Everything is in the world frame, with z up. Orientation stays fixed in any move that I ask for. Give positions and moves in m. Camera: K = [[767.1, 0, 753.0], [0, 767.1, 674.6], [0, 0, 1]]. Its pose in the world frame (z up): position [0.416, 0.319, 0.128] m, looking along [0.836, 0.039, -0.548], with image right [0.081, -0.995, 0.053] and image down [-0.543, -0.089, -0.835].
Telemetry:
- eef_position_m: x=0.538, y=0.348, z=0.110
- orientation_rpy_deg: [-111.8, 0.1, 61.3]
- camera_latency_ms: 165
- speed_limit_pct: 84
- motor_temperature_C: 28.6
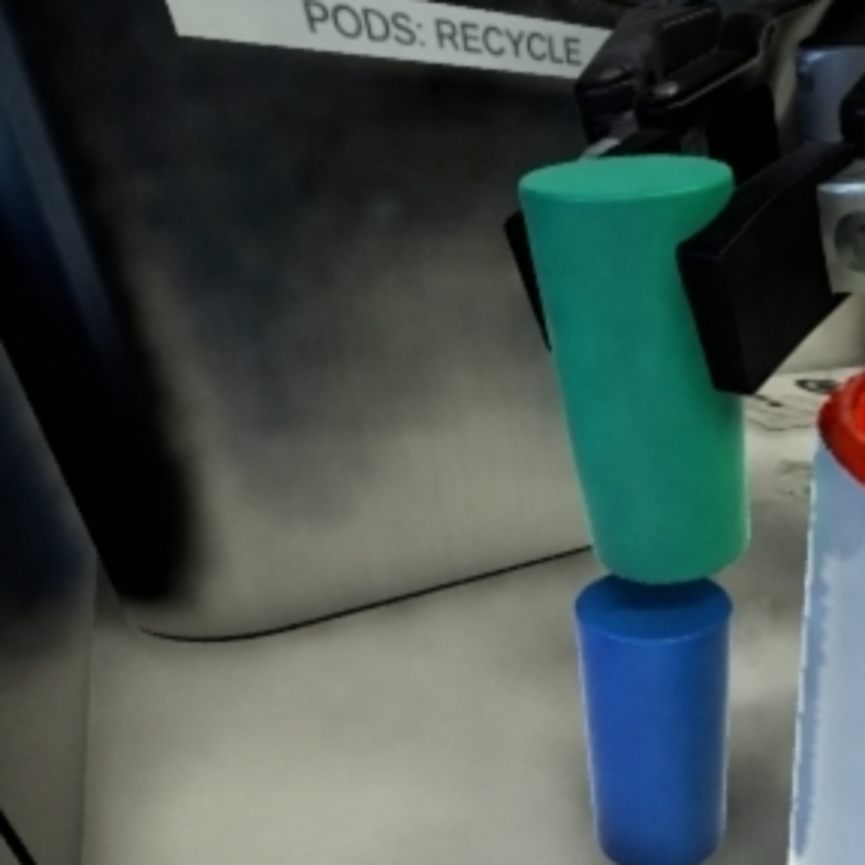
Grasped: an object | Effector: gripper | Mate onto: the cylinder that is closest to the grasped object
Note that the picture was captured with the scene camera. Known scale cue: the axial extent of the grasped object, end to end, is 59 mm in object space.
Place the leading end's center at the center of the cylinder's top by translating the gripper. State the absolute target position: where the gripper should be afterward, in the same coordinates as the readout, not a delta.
x=0.532, y=0.350, z=0.100

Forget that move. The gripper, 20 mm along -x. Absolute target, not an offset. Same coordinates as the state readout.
x=0.518, y=0.348, z=0.110
